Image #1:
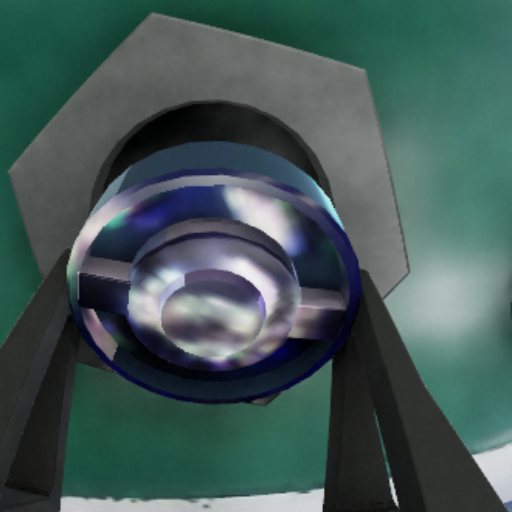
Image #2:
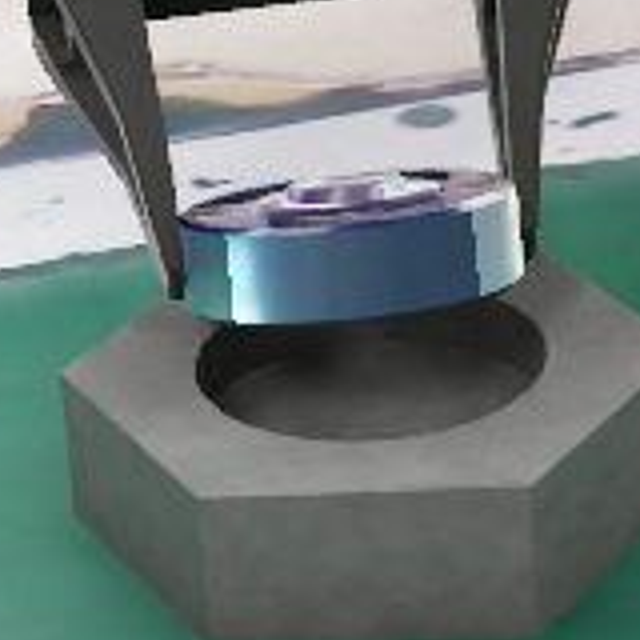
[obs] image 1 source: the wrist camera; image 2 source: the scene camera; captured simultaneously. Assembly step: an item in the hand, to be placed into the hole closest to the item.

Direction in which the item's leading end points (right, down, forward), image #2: [0.11, 0.97, 0.20]
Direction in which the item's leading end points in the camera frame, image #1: [0.00, -0.36, 0.93]
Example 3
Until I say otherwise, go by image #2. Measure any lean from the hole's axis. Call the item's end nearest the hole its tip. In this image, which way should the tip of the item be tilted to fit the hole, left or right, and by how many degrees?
Left, 2.0 degrees
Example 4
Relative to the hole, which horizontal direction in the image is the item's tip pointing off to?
Right
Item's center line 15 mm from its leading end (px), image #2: [347, 219]
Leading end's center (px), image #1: [214, 263]
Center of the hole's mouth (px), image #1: [211, 227]
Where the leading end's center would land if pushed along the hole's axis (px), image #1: [214, 252]
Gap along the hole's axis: 10.3 mm
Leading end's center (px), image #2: [354, 295]
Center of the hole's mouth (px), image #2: [370, 358]
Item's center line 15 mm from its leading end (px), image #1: [213, 300]
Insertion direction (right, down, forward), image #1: [-0.02, -0.08, 1.00]
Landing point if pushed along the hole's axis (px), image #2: [357, 342]
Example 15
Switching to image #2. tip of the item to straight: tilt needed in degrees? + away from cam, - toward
+15.9°
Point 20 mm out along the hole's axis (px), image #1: [210, 246]
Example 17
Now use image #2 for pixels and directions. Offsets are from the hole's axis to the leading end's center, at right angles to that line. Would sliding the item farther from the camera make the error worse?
Yes
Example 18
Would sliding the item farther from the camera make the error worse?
Yes
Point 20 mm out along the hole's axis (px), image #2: [364, 264]
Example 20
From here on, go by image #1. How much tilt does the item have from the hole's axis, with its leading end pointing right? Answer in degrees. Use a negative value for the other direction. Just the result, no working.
1.1
